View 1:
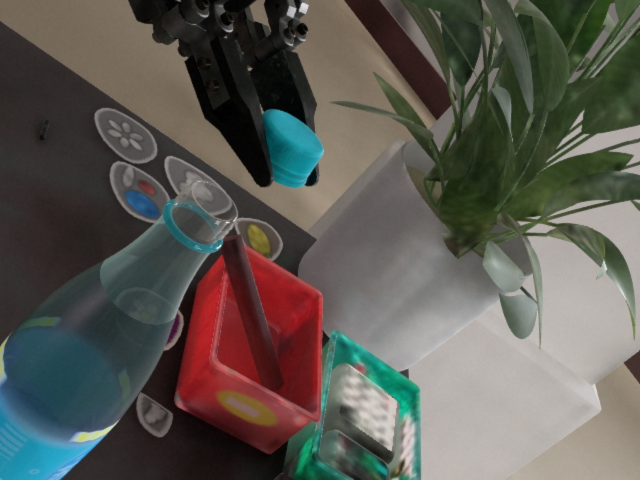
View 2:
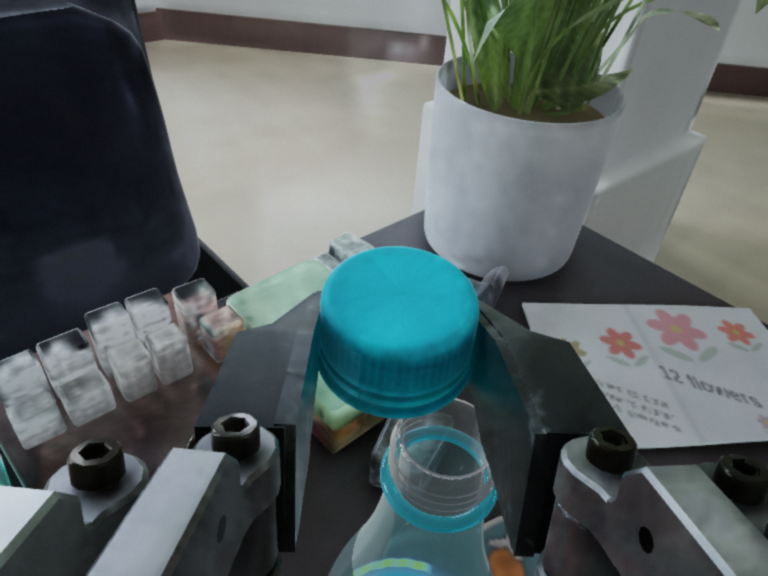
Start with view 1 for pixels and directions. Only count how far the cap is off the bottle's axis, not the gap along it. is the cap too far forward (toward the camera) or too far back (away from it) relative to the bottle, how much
too far back, 12 mm
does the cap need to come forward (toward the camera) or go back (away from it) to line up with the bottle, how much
forward, 12 mm
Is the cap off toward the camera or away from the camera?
away from the camera
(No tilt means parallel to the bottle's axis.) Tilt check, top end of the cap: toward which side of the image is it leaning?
Left
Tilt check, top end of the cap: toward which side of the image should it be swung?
Right
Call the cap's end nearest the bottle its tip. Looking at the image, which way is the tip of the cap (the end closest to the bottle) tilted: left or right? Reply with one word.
right
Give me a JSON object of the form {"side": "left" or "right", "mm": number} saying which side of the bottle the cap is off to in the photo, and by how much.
{"side": "right", "mm": 8}
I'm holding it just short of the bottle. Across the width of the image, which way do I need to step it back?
To the left.
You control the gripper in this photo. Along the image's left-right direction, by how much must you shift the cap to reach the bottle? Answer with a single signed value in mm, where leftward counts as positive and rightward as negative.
+8 mm
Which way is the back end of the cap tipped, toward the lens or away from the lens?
Away from the lens
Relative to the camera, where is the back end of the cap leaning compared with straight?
Away from the camera
